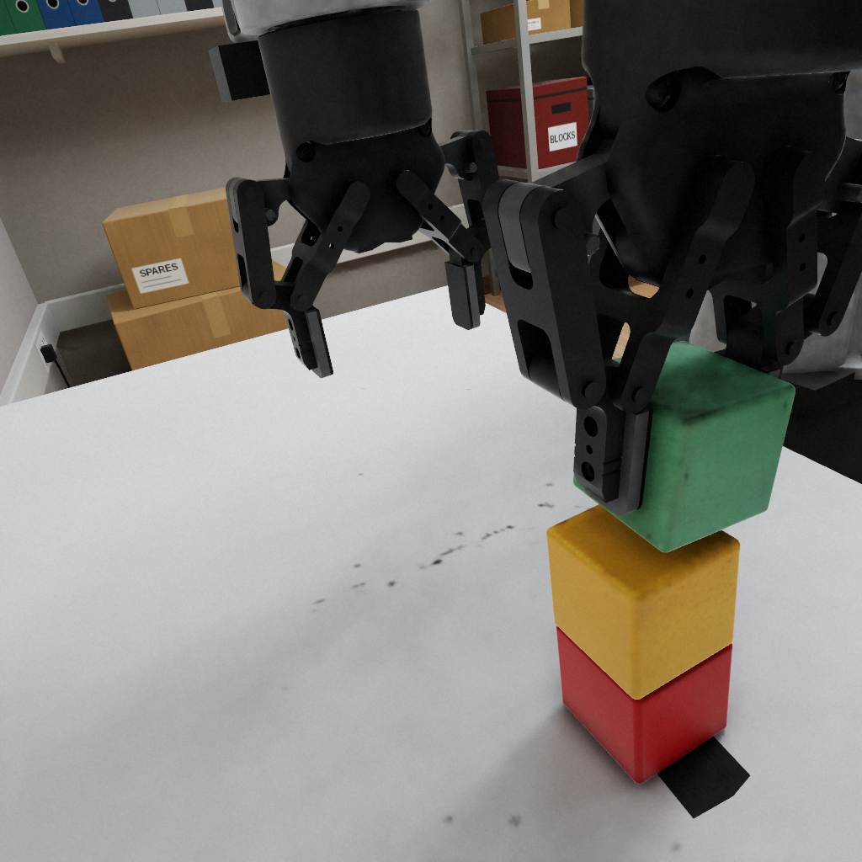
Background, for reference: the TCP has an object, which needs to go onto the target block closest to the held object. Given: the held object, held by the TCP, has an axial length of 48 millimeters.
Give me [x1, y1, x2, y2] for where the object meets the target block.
[420, 320, 820, 720]
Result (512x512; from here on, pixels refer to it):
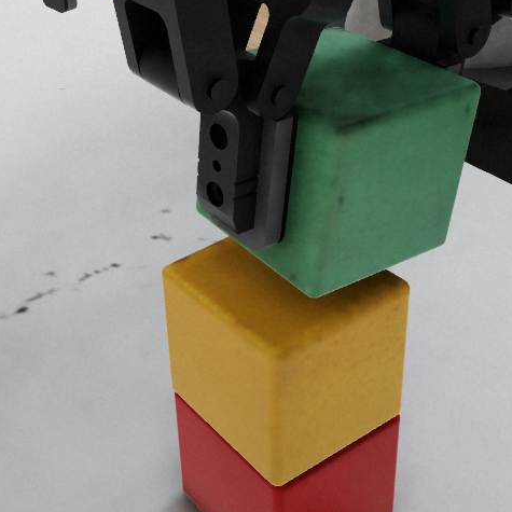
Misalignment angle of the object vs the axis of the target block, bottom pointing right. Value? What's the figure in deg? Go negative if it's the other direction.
-6
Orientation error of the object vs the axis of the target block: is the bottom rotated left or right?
left
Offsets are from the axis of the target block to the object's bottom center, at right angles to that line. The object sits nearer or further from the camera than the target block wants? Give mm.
Further, 11 mm.
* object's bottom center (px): [314, 229]
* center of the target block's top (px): [280, 272]
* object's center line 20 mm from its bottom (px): [324, 166]
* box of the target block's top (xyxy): [159, 206, 413, 356]
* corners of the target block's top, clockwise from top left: [159, 265], [285, 206], [413, 281], [274, 356]
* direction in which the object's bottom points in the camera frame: [0.04, 0.88, 0.48]
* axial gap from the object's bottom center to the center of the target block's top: 7 mm
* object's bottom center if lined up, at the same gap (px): [280, 251]
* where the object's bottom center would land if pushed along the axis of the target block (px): [314, 250]
